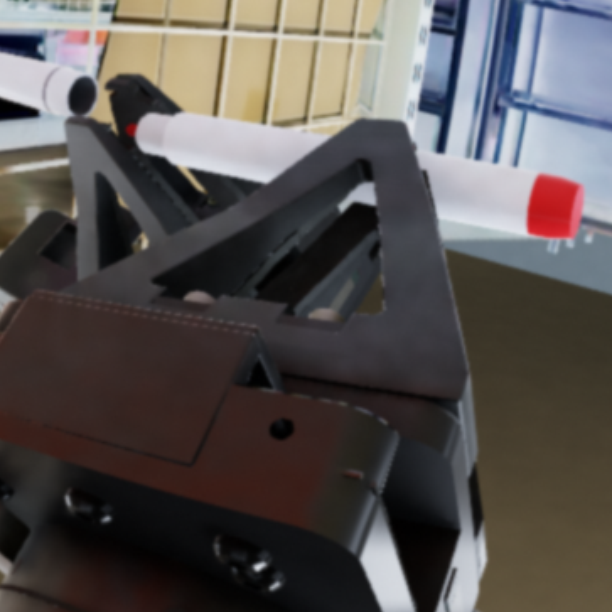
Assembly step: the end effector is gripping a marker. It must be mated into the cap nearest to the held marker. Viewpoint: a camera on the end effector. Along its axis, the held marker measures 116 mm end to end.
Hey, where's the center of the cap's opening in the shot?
(82, 96)
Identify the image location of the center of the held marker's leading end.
(127, 129)
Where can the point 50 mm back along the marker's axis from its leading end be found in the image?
(289, 158)
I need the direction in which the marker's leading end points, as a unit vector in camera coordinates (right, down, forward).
[-0.78, -0.16, 0.61]
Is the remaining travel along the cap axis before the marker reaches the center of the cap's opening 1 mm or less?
no
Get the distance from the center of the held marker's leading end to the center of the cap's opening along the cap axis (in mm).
20.2 mm
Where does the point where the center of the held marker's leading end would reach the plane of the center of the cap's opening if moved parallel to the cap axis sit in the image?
(72, 113)
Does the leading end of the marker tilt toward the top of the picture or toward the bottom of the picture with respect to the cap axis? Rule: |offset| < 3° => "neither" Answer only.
down
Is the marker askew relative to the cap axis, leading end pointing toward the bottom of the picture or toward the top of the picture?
down
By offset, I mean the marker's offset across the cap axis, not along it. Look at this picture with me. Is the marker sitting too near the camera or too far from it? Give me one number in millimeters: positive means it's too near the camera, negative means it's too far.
+1.8 mm
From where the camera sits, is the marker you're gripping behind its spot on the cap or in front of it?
In front
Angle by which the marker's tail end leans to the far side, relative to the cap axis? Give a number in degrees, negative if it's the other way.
-4
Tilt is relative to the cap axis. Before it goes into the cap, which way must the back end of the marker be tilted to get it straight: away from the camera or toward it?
The back end must be tilted 4° away from the camera.
